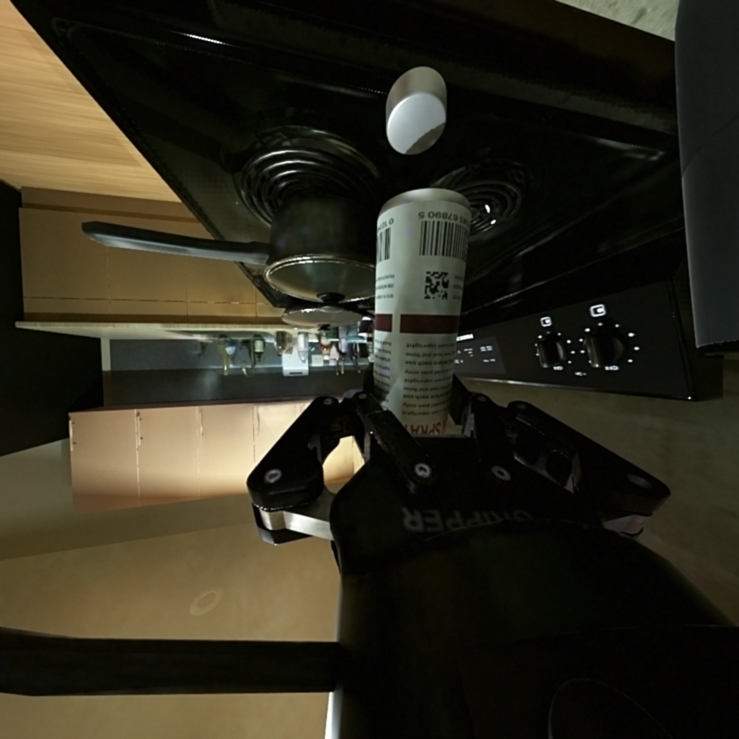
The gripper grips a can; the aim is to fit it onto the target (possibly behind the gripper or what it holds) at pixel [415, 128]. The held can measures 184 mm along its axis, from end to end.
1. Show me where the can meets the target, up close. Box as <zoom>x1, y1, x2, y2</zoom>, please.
<zoom>290, 10, 650, 370</zoom>
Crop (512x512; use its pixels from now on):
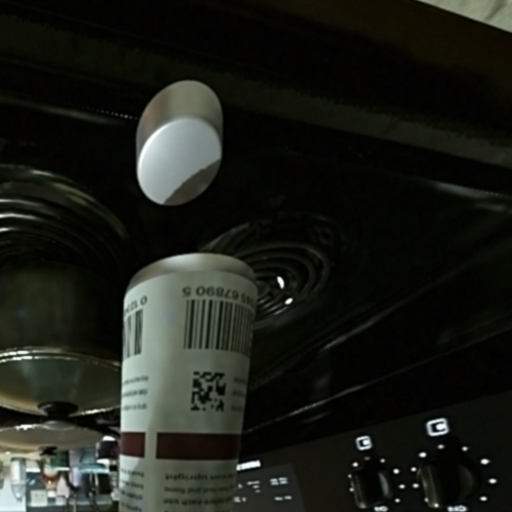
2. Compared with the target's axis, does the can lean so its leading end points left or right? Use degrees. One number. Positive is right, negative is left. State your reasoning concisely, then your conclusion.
Leading end at (189, 285)
50 mm back along its center line: (180, 412)
If it were straight, that would be at (191, 408)
The difference has a component of 11.7 px left
At about 2.39 px/mm, that's 11.7 / 2.39 = 4.9 mm
Its tail end leans asin(4.9 / 50) = 6° that way, so its leading end points right
Answer: 6
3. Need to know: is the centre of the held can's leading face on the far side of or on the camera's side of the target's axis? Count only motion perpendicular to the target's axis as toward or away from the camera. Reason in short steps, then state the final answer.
Leading end at (189, 285), target at (178, 167)
Gap along the axis ≈ 15.6 mm
Pushed straight on, it lands at (188, 247)
Its miss has a component of 79.8 px away from the camera
Scale that way ≈ 2.48 px/mm
Offset = 79.8 / 2.48 = 32.2 mm
Answer: far side
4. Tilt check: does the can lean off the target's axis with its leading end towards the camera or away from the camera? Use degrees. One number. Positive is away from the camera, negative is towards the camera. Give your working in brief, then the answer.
If it were straight, the can would be seen about 56° from end-on
It's seen about 69° from end-on
Its tail end leans 69 - 56 = 13° away from the camera, so its leading end points towards the camera
Answer: -13
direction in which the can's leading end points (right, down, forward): [0.02, -0.97, -0.24]
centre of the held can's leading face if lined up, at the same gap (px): (179, 218)
